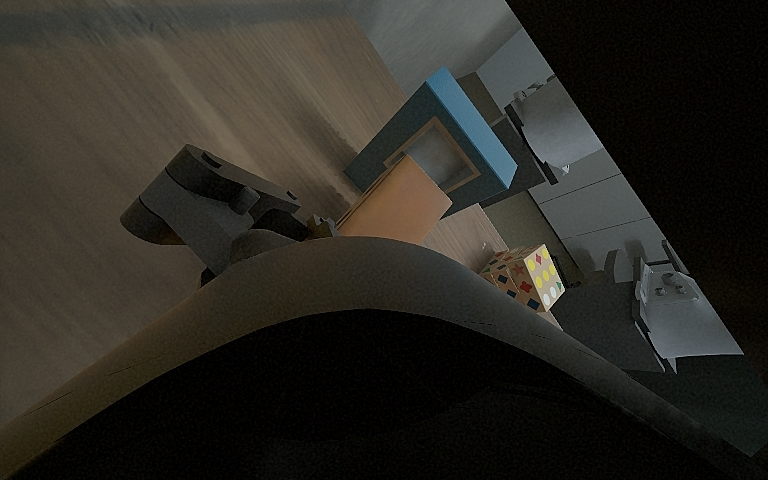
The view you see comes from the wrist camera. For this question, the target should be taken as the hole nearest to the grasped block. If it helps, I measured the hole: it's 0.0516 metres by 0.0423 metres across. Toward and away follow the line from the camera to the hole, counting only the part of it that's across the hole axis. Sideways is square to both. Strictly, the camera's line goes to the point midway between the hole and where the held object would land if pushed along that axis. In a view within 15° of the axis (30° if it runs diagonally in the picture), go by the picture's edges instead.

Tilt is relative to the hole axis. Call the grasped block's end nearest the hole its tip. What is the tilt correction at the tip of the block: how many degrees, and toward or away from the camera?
24° away from the camera
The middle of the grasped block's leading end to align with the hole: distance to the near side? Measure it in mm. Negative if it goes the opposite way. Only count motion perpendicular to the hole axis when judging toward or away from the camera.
-0.6
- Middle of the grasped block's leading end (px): x=414, y=186
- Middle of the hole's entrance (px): x=427, y=168
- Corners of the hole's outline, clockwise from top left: x=387, y=163, x=434, y=122, x=474, y=173, x=422, y=203
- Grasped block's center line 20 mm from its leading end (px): x=395, y=207
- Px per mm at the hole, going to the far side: 1.2
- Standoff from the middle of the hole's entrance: 24.1 mm
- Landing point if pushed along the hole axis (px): x=428, y=167
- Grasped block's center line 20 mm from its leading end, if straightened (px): x=400, y=203
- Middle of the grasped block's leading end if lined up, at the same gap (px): x=413, y=186
